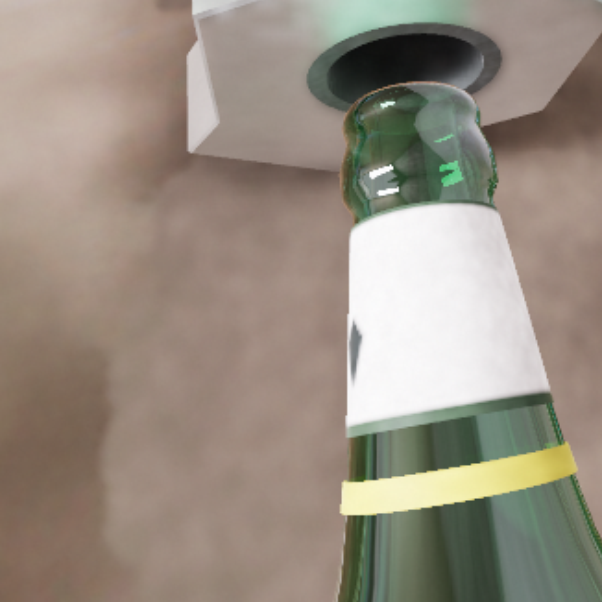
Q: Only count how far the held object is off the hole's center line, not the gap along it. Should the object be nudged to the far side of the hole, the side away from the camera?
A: No
